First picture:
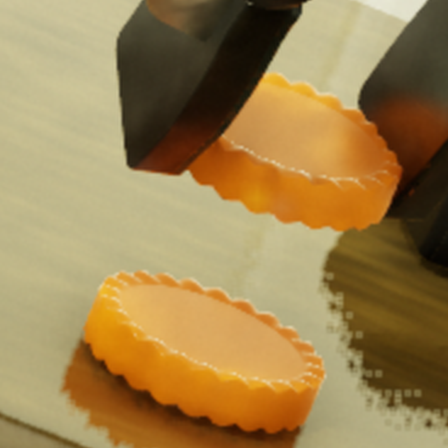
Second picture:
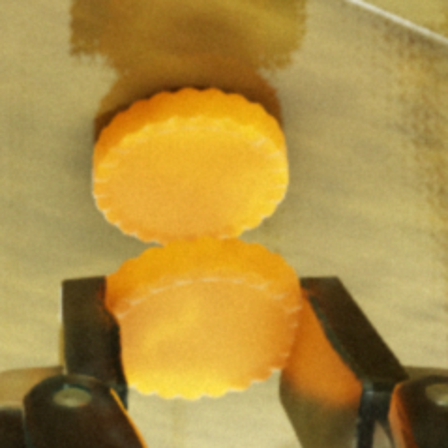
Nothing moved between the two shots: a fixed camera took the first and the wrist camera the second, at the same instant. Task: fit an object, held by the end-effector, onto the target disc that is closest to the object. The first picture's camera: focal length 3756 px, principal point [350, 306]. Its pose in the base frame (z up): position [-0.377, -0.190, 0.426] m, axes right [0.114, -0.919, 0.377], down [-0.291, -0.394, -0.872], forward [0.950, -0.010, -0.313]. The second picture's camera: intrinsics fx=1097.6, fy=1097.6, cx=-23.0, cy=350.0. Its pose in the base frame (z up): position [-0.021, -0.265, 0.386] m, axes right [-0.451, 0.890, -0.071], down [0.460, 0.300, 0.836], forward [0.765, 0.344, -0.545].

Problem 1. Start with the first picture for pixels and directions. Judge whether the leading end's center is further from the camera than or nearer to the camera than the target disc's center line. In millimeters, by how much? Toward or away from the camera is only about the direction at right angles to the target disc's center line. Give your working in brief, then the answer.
The first picture: leading end at [271, 169], target disc at [214, 327]
The second picture: leading end at [195, 305], target disc at [189, 187]
Let g be the gap along the axis, d the offset away from the first picture's camera, and s the offset to the right in the first picture
s ≈ -1.2 mm
In the first picture it looks 21.8 mm out along the axis: 0.94 g + 0.33 d = 21.8
In the second picture it looks 0.1 mm across the axis (right is positive): -0.59 d - 0.81 s = 0.1
Solving: g = 22.7 mm, d = 1.5 mm
=> Further, 1.5 mm
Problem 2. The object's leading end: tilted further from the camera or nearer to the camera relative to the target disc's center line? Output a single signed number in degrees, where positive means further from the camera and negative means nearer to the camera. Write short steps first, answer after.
Leading end at [271, 169]
10 mm back along its center line: [297, 102]
If it were straight, that would be at [300, 100]
The difference has a component of 2.1 px nearer to the camera
At about 2.1 px/mm, that's 2.1 / 2.1 = 1.0 mm
Its back end leans asin(1.0 / 10) = 6° that way, so its leading end points further from the camera
=> 6
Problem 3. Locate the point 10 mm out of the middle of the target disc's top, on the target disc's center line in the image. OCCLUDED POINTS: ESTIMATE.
[242, 261]
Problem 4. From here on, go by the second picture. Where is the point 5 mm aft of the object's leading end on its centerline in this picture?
[199, 330]
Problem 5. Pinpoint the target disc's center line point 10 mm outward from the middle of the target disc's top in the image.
[191, 235]
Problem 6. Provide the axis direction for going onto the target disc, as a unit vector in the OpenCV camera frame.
[0.07, -0.84, 0.54]
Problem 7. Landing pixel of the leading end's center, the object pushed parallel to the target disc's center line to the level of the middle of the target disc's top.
[190, 195]
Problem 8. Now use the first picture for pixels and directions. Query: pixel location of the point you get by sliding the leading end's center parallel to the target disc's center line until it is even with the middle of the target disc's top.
[207, 321]
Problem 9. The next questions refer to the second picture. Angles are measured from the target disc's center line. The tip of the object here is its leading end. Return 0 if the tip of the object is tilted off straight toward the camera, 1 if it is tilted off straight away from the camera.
1
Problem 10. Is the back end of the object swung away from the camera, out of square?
No
